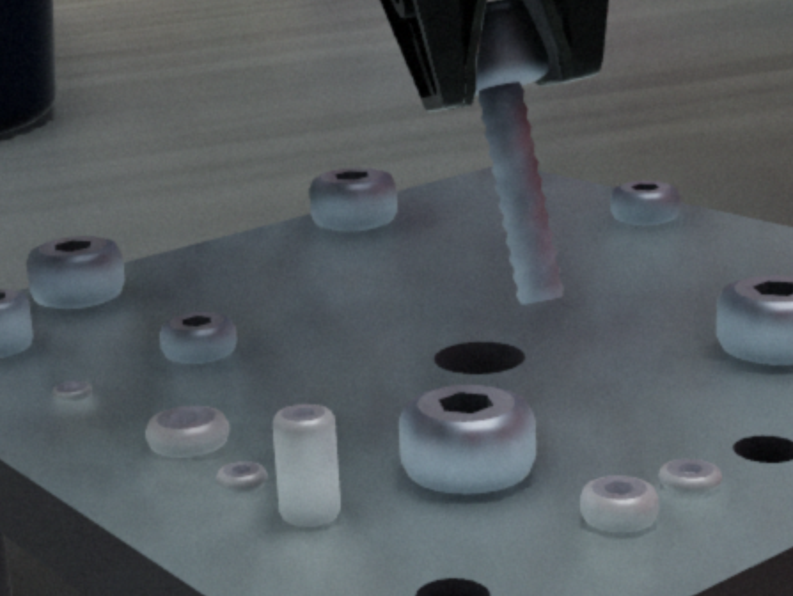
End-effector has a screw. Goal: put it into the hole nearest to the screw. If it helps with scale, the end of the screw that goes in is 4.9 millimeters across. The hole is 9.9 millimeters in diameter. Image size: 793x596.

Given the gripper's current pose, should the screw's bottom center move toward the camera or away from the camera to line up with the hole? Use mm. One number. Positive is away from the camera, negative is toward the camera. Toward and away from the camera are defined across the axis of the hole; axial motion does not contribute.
4.2
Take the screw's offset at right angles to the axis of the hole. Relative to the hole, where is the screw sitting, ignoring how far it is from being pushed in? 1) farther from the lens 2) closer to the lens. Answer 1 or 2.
2
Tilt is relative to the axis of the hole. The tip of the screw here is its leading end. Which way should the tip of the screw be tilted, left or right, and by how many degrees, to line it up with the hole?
Left, 10 degrees
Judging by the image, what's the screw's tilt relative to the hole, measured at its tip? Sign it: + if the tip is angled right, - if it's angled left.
10°
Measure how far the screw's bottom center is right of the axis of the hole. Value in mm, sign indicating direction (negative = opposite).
6.8
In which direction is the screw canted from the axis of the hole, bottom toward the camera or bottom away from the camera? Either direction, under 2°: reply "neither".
Toward
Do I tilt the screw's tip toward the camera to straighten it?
No.
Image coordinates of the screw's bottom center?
[541, 300]
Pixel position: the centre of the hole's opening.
[479, 357]
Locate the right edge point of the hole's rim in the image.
[525, 356]
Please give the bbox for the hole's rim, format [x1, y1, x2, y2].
[433, 341, 525, 374]
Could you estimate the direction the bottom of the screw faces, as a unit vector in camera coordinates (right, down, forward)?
[0.19, 0.98, -0.01]
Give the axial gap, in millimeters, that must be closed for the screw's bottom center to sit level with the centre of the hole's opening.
7.9 mm
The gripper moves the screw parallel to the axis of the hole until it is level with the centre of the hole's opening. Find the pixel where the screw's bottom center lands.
[543, 370]
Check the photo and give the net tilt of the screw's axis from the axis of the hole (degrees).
20°
